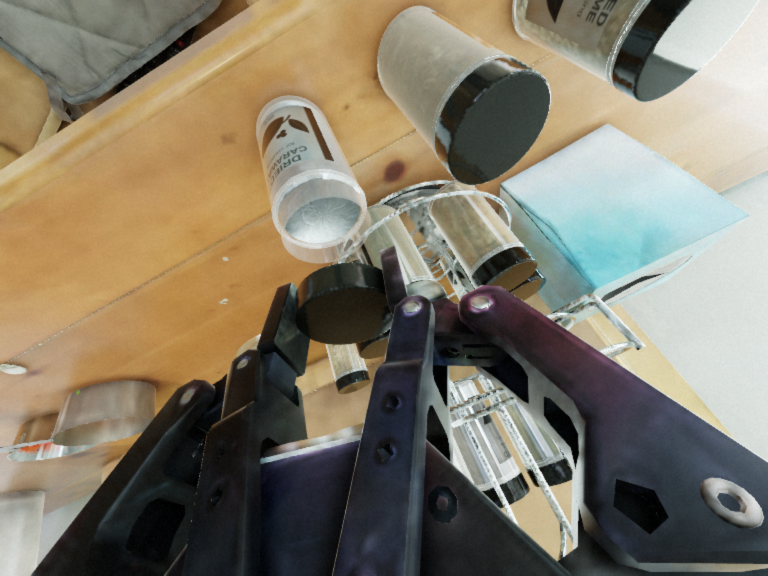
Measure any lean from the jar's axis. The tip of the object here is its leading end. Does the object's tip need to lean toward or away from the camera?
It needs to lean toward the camera.

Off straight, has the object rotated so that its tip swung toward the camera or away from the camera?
Away from the camera

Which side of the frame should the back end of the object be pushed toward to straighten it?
Right

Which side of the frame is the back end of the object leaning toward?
Left

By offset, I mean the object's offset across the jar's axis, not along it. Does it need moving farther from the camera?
No.
